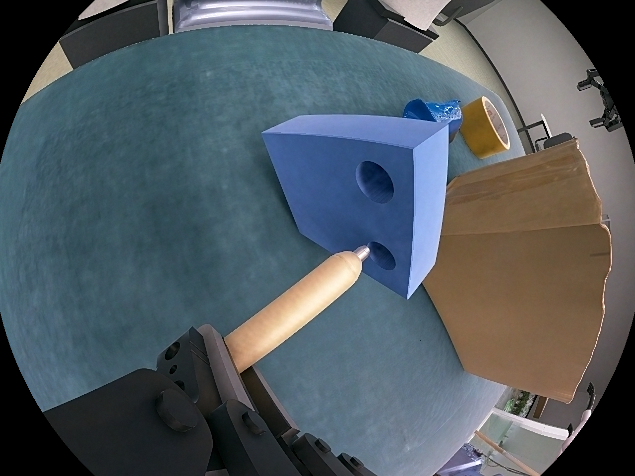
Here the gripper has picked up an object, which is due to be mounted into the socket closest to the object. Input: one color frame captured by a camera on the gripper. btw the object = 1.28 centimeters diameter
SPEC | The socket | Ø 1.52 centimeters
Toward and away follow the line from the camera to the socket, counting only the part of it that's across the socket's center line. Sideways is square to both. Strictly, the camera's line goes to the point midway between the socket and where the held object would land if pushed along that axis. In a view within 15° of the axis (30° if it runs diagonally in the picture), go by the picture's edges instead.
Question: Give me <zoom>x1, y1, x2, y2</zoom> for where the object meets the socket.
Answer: <zoom>230, 150, 450, 370</zoom>
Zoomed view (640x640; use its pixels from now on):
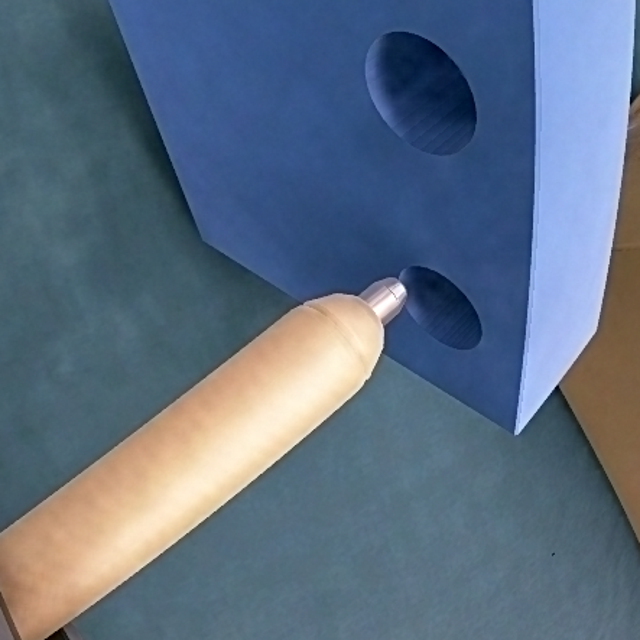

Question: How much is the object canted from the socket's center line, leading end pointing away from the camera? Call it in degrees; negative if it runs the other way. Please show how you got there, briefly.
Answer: Leading end at (399, 286)
50 mm back along its center line: (81, 542)
If it were straight, that would be at (89, 558)
The difference has a component of 3.1 px farther from the camera
At about 1.1 px/mm, that's 3.1 / 1.1 = 2.8 mm
Its tail end leans asin(2.8 / 50) = 3° that way, so its leading end points closer to the camera
Answer: -3

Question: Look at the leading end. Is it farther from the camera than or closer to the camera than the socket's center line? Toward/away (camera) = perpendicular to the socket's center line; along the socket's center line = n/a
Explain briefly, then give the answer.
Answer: Leading end at (399, 286), socket at (438, 309)
Gap along the axis ≈ 6.5 mm
Pushed straight in, it lands at (430, 257)
Its miss has a component of 30.1 px closer to the camera
Scale that way ≈ 3.79 px/mm
Offset = 30.1 / 3.79 = 7.9 mm
Answer: closer

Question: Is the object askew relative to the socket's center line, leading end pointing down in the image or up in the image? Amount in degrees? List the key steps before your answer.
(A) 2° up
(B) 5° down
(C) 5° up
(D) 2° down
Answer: Leading end at (399, 286)
50 mm back along its center line: (81, 542)
If it were straight, that would be at (89, 558)
The difference has a component of 18.9 px up in the image
At about 8.97 px/mm, that's 18.9 / 8.97 = 2.1 mm
Its tail end leans asin(2.1 / 50) = 2° that way, so its leading end points down in the image
Answer: D
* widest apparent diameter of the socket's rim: 105 px
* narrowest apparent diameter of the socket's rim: 54 px
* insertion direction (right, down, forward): [0.73, -0.58, 0.36]
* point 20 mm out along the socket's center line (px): (344, 402)
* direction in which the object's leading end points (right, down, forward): [0.76, -0.57, 0.30]
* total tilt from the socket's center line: 4°
